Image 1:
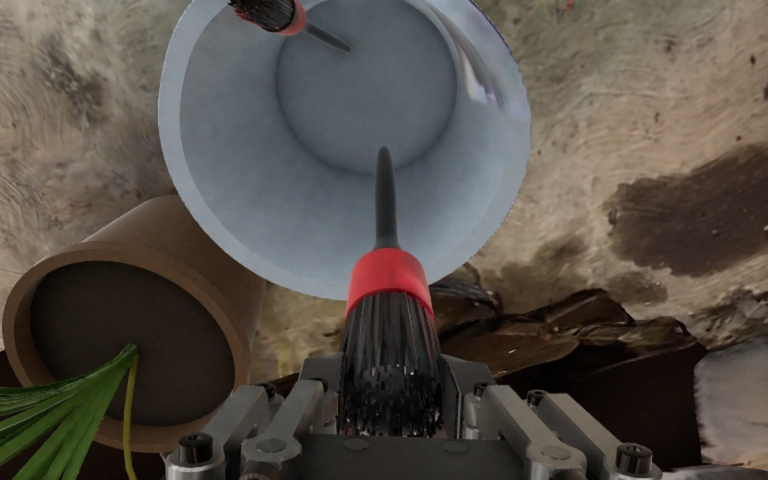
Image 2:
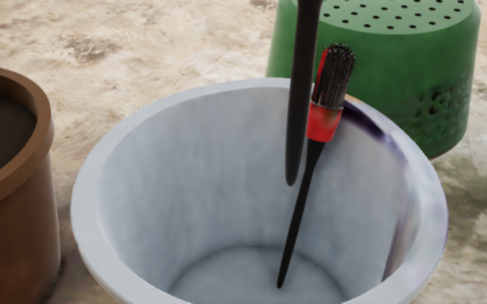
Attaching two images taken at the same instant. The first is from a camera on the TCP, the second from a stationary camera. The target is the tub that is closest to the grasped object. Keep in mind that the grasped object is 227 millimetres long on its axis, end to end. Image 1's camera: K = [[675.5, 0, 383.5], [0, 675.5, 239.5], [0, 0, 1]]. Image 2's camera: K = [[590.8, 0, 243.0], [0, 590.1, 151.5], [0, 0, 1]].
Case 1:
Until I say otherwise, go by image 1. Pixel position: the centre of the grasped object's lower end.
(383, 149)
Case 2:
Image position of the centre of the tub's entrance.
(342, 141)
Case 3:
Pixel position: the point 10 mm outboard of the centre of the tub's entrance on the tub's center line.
(339, 146)
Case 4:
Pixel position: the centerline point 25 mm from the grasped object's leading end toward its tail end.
(384, 166)
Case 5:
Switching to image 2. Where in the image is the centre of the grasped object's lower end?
(290, 183)
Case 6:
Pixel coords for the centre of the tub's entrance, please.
(260, 181)
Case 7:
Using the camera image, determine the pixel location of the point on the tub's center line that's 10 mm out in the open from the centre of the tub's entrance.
(261, 169)
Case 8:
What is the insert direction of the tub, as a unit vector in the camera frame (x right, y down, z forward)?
[0.00, 0.78, 0.62]
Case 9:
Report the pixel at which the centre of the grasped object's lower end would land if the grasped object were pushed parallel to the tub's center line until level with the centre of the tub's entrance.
(289, 206)
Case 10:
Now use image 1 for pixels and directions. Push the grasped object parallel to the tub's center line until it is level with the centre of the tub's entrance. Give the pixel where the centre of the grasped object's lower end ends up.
(386, 140)
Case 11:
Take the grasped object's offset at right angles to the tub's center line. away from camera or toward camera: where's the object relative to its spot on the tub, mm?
toward camera, 10.2 mm
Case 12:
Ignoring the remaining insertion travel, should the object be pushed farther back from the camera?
Yes.
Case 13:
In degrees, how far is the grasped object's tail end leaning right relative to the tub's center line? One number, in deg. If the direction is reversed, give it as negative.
+6
